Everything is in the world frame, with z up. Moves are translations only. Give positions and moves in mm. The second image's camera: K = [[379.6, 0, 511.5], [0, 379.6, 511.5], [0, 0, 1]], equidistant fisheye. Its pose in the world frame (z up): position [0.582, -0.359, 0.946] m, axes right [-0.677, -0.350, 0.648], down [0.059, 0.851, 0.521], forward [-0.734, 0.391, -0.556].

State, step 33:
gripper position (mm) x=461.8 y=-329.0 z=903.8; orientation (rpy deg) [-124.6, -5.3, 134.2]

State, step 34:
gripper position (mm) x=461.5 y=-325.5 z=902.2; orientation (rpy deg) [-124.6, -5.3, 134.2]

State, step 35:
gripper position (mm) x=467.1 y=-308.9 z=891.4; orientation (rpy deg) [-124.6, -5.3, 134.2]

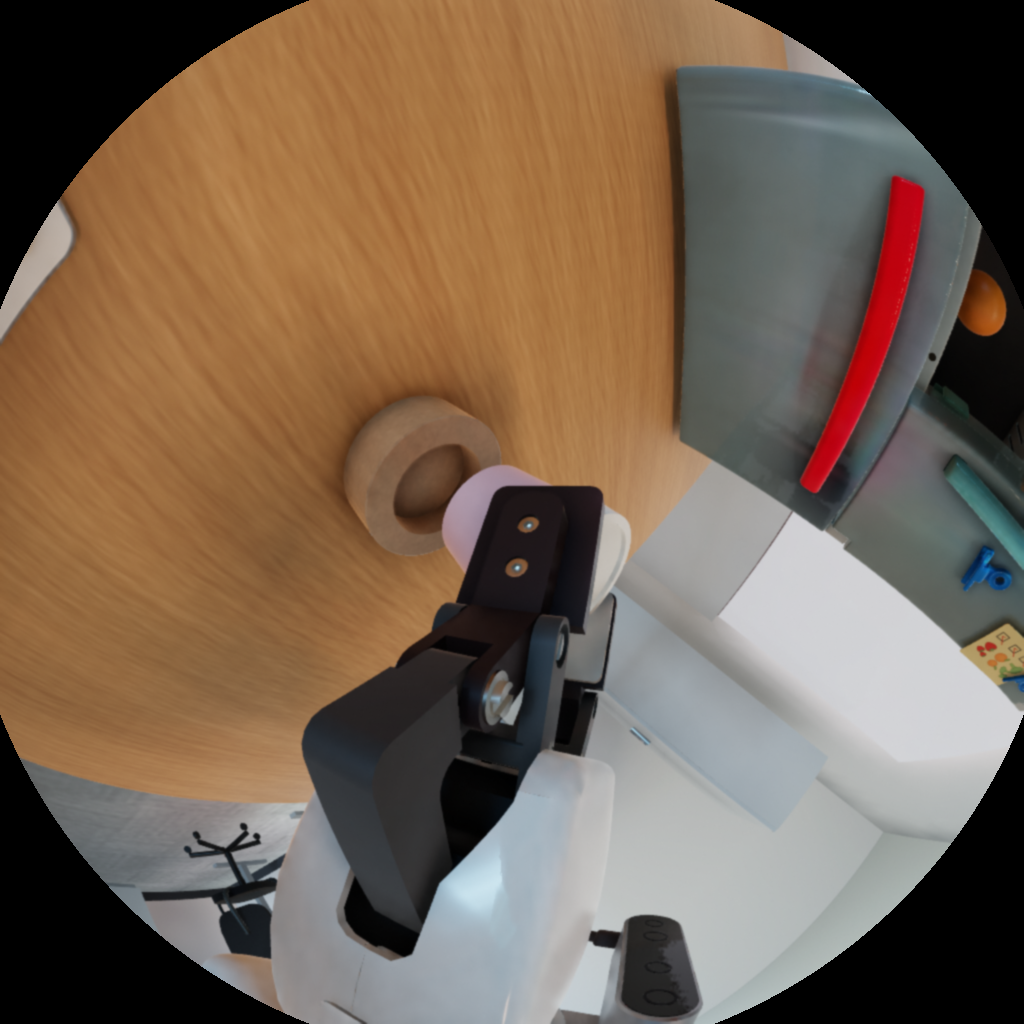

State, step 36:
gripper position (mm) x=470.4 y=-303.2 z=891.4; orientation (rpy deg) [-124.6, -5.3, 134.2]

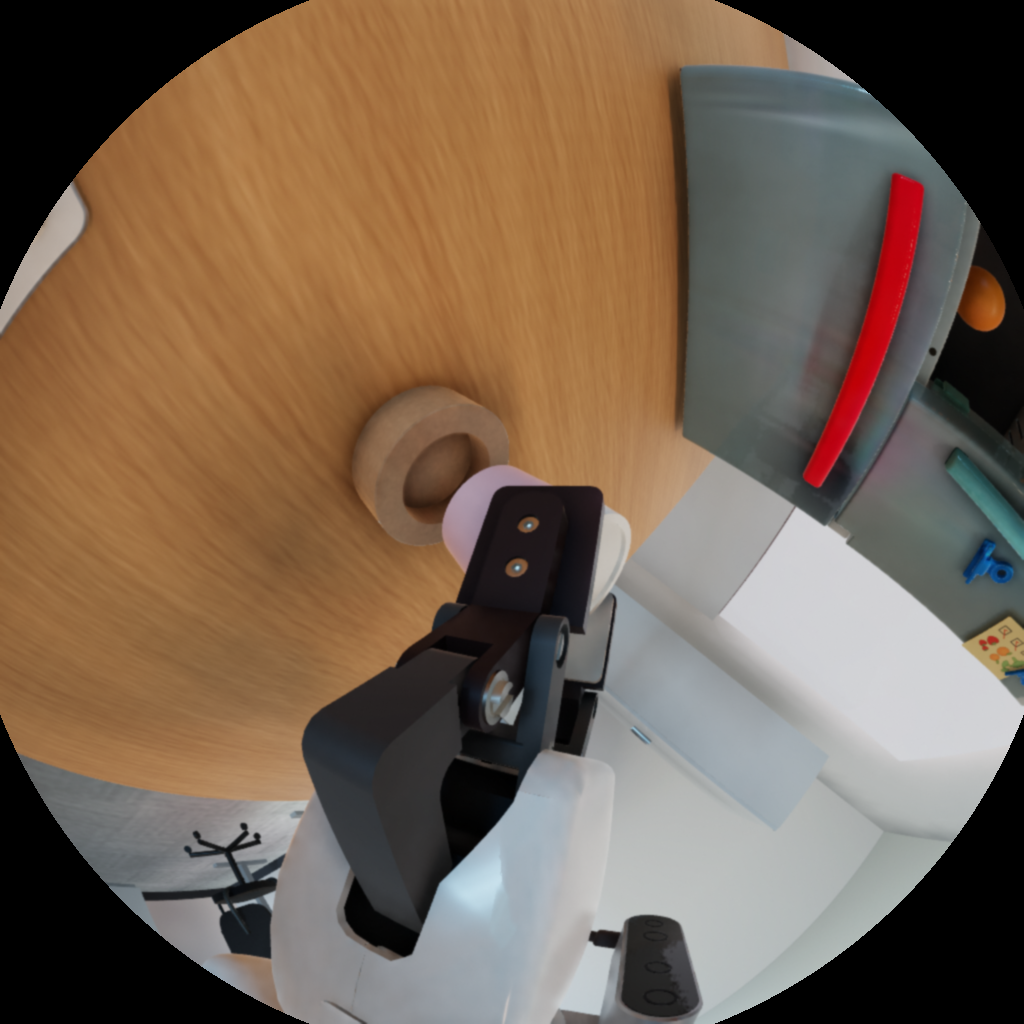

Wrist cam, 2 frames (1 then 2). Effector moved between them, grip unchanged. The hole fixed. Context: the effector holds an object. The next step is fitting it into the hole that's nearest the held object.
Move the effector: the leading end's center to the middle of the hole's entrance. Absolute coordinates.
x=468.5 y=-301.7 z=859.0
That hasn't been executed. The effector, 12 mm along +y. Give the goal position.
x=470.4 y=-291.2 z=891.4
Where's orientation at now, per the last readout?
[-124.6, -5.3, 134.2]
